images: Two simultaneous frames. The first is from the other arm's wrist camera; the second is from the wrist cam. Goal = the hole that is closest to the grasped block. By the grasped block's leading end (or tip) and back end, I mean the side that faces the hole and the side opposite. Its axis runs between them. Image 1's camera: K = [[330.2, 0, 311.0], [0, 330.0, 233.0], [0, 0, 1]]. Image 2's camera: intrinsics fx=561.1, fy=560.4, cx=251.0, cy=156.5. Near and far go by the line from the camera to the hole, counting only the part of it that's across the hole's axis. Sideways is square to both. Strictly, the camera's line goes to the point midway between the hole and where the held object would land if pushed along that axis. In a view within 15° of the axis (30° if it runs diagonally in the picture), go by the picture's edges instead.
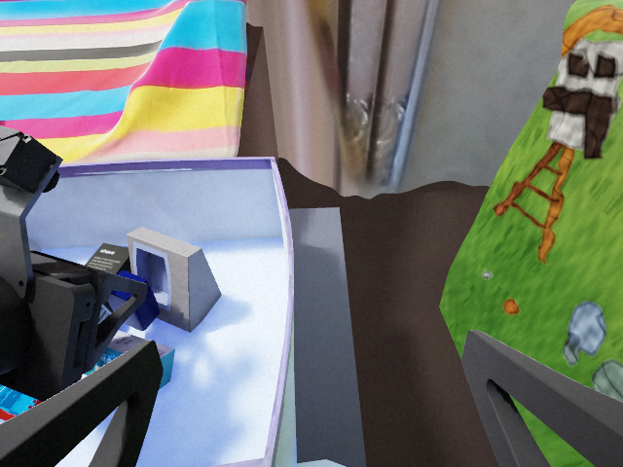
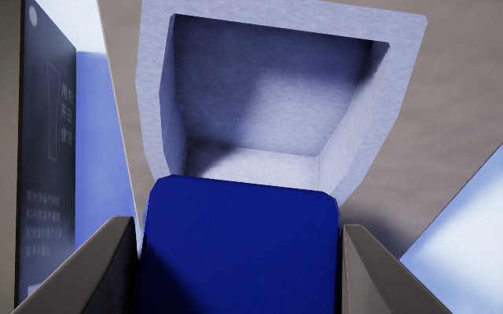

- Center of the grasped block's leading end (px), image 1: x=142, y=291
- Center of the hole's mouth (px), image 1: x=152, y=277
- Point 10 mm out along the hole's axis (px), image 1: x=143, y=283
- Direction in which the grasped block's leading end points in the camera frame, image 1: [0.36, -0.62, 0.70]
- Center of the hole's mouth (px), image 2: x=260, y=136
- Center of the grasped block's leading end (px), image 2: x=234, y=210
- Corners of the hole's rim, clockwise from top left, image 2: x=152, y=10, x=409, y=45, x=326, y=214, x=166, y=194
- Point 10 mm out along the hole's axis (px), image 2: x=255, y=186
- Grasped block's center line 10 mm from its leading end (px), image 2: x=229, y=265
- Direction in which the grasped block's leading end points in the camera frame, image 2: [0.09, -0.96, 0.26]
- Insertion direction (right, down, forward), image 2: [0.09, -0.85, 0.52]
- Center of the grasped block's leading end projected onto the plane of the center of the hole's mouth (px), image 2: x=240, y=166
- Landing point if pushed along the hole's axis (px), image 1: x=150, y=286
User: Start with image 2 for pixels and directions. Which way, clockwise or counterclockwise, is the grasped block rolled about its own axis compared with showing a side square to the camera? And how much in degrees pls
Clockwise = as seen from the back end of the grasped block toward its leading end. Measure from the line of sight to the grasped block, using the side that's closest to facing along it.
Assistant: 4° clockwise
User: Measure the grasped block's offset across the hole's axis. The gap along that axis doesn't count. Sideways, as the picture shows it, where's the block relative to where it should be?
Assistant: Too far left
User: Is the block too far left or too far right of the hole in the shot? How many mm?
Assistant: Left, 3.1 mm
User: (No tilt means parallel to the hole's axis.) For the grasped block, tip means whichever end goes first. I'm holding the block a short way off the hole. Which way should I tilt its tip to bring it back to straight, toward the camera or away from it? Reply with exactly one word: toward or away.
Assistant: away
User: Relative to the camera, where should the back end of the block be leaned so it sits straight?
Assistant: Toward the camera
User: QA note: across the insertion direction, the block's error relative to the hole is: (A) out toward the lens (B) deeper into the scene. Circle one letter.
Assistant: B
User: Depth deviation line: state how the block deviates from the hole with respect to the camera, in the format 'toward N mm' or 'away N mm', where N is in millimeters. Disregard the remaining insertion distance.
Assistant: away 10.8 mm
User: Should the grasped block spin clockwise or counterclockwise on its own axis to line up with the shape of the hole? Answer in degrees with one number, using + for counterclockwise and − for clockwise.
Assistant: 2
